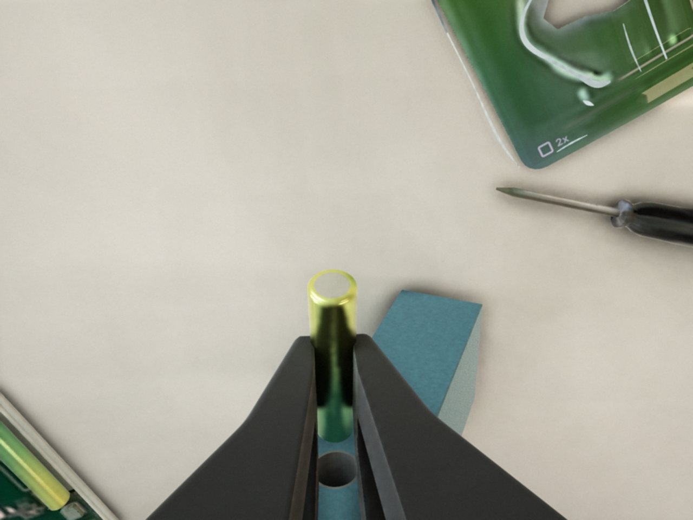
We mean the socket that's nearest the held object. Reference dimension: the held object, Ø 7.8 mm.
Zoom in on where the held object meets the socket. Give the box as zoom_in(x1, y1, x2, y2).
zoom_in(200, 270, 450, 520)
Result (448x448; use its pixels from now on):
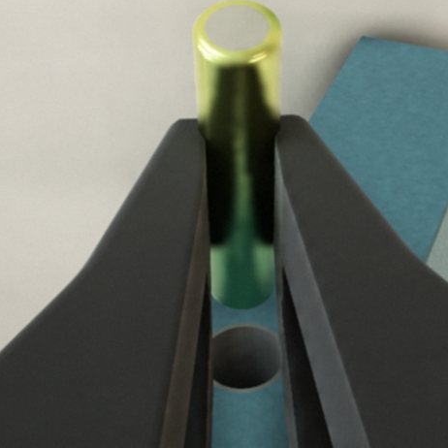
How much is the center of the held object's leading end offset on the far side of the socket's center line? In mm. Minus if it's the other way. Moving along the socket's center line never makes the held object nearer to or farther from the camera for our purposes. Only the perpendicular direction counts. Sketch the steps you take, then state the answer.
Leading end at (242, 284), socket at (243, 356)
Gap along the axis ≈ 11.8 mm
Pushed straight in, it lands at (246, 359)
Its miss has a component of 2.7 px nearer to the camera
Scale that way ≈ 6.63 px/mm
Offset = 2.7 / 6.63 = 0.4 mm
Answer: -0.4
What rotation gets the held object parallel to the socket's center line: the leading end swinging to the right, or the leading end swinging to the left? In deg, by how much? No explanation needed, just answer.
1 degree right
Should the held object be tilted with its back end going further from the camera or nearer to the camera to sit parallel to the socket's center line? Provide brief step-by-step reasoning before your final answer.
Leading end at (242, 284)
30 mm back along its center line: (239, 112)
If it were straight, that would be at (229, 59)
The difference has a component of 44.8 px nearer to the camera
At about 5.82 px/mm, that's 44.8 / 5.82 = 7.7 mm
Its back end leans asin(7.7 / 30) = 15° that way, so its leading end points further from the camera
Answer: further
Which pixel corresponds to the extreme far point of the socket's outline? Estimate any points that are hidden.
(241, 326)
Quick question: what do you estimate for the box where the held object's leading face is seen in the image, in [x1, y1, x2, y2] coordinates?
[208, 254, 277, 315]
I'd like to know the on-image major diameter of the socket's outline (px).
80
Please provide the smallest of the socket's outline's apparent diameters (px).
62
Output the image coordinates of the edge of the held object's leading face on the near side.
(244, 316)
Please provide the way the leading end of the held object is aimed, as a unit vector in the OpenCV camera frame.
[0.00, 0.73, 0.69]
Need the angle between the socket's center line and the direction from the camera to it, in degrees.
43
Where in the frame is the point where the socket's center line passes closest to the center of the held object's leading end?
(238, 282)
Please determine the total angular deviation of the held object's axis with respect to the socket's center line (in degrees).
15
